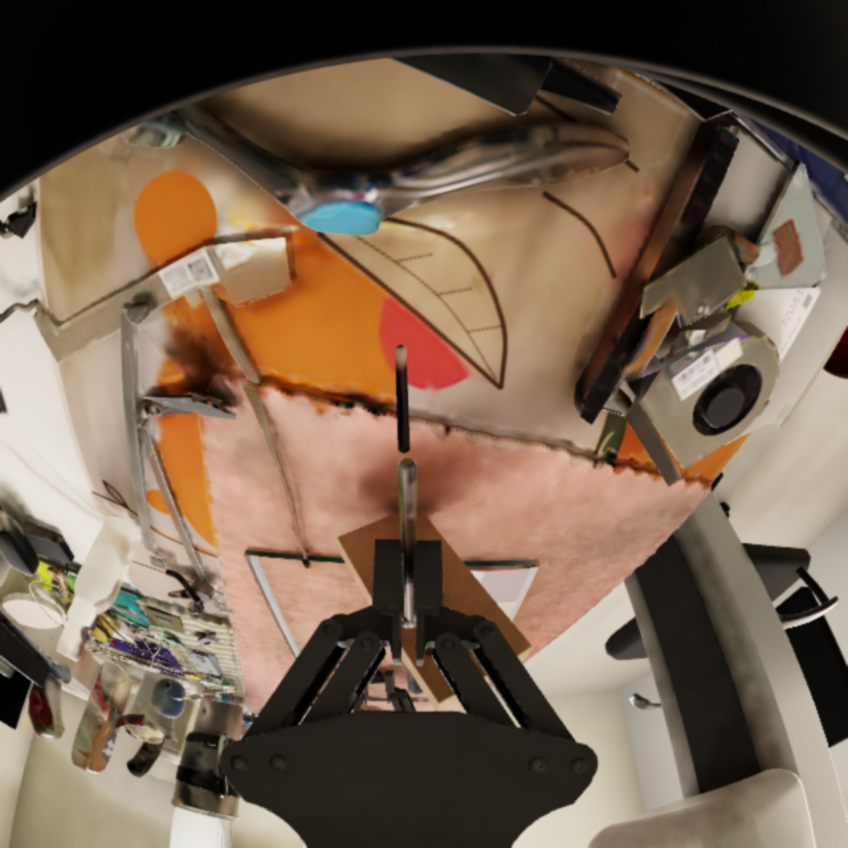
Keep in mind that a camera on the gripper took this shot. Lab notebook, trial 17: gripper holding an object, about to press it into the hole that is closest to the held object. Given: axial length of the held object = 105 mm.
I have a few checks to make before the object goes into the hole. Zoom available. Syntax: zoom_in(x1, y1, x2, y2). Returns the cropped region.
zoom_in(340, 540, 490, 690)
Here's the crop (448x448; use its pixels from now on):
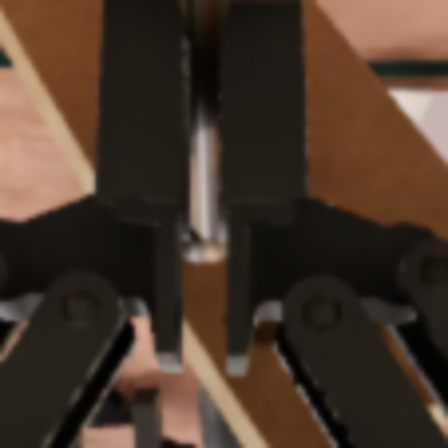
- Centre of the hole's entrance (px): (264, 303)
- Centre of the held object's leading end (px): (205, 234)
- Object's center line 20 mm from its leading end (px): (202, 150)
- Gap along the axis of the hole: 28.9 mm
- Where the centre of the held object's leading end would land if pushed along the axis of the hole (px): (209, 322)
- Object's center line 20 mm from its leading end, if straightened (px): (202, 155)
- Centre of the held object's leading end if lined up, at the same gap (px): (269, 213)
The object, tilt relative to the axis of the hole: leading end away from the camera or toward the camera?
Toward
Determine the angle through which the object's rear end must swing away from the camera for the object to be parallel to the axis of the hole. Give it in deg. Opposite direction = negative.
-1.6
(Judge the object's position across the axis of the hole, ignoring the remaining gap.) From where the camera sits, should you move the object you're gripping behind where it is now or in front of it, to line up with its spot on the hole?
Behind
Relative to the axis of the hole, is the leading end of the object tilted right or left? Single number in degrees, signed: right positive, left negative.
-0.1
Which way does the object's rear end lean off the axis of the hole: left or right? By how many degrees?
0.1° right
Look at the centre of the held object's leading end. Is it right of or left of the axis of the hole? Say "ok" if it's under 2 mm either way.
Left
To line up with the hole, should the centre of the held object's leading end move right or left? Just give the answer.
Right
